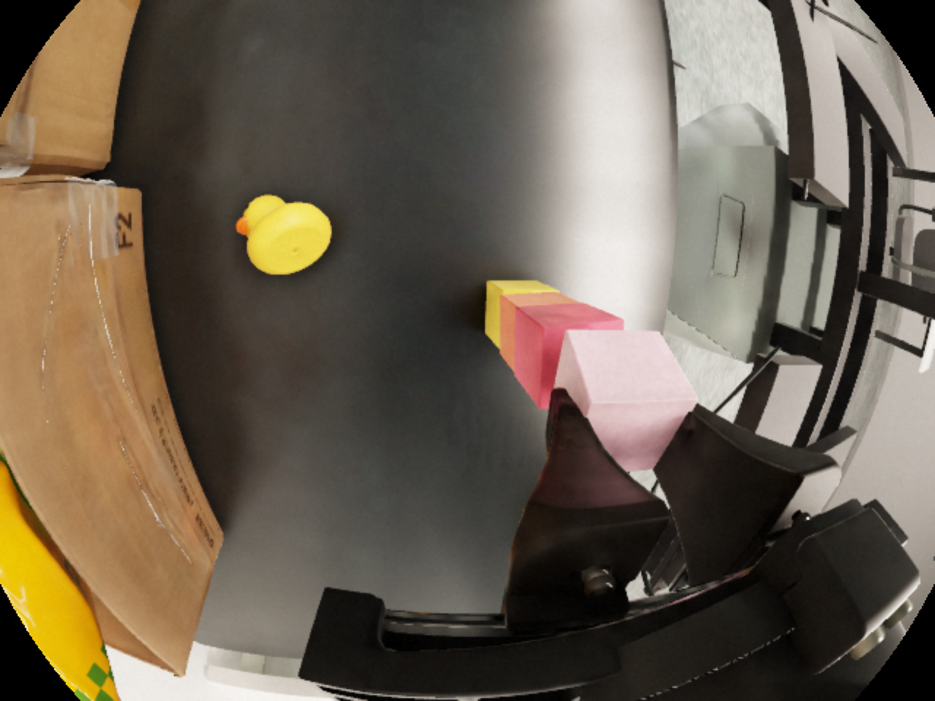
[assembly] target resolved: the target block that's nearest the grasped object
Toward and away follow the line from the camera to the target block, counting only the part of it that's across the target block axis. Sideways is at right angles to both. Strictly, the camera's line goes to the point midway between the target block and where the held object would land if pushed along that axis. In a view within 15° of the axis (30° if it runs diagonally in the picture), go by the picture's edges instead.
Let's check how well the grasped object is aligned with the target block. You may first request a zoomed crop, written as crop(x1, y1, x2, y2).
crop(460, 190, 720, 450)
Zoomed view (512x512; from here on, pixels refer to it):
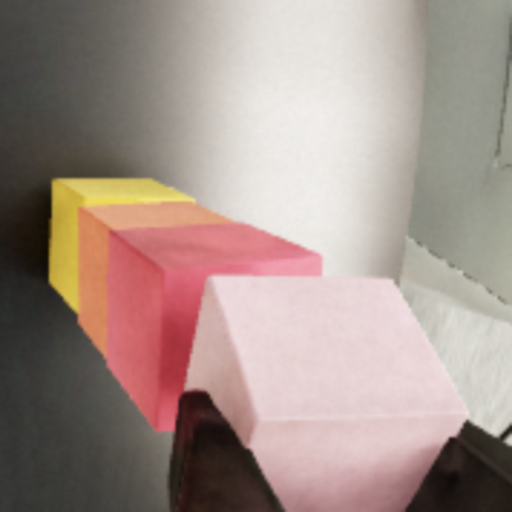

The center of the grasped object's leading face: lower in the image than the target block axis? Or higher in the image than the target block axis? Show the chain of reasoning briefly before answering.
Leading end at (281, 352), target block at (243, 345)
Gap along the axis ≈ 14.2 mm
Pushed straight on, it lands at (245, 325)
Its miss has a component of 17.3 px toward the top of the picture
Scale that way ≈ 4.96 px/mm
Offset = 17.3 / 4.96 = 3.5 mm
=> Higher

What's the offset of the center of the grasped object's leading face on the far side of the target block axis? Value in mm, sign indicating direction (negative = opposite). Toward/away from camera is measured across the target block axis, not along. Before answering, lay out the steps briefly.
Leading end at (281, 352), target block at (243, 345)
Gap along the axis ≈ 14.2 mm
Pushed straight on, it lands at (245, 325)
Its miss has a component of 9.8 px nearer to the camera
Scale that way ≈ 3.95 px/mm
Offset = 9.8 / 3.95 = 2.5 mm
=> -2.5

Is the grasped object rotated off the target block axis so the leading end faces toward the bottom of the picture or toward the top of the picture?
Up

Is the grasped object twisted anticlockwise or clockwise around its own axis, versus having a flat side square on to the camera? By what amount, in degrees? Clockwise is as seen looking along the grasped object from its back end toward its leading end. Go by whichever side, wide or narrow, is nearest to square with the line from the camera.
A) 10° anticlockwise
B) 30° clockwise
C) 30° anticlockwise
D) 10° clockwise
B
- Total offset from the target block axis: 4.3 mm
